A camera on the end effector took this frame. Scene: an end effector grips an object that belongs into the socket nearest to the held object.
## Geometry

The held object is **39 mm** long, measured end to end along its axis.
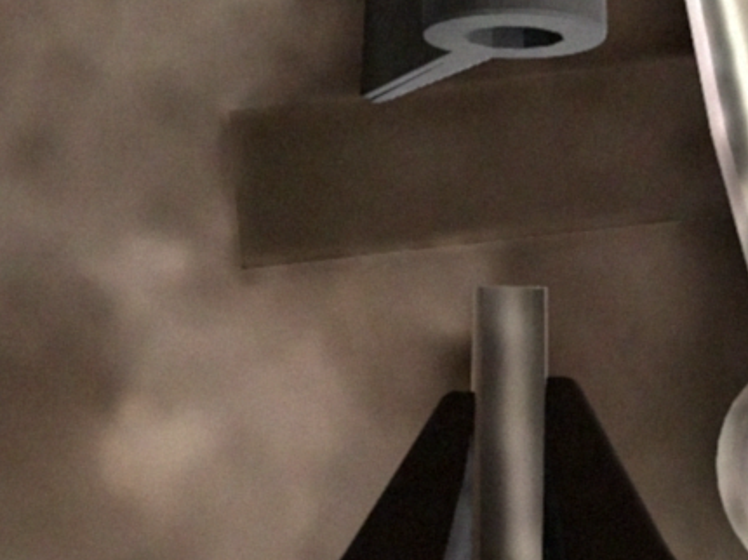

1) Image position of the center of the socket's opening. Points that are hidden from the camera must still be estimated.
(514, 37)
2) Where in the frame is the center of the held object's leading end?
(510, 286)
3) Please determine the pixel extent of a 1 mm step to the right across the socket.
8.8
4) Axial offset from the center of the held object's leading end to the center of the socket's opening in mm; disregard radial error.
27 mm
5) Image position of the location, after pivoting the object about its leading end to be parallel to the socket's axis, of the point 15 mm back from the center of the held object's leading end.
(508, 437)
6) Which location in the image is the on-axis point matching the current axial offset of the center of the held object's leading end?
(511, 286)
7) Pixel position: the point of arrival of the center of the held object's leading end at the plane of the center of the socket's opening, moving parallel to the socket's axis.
(512, 41)
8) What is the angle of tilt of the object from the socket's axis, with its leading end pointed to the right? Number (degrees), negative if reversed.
-0.1
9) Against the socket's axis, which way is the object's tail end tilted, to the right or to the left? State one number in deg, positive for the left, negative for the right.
-0.1
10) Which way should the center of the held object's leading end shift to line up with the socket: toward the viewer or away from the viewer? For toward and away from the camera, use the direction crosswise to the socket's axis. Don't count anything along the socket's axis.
Toward
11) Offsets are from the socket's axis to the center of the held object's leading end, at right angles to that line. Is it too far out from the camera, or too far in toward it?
Too far out from the camera, 2 mm.
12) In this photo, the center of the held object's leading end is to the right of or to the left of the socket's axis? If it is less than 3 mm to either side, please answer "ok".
ok
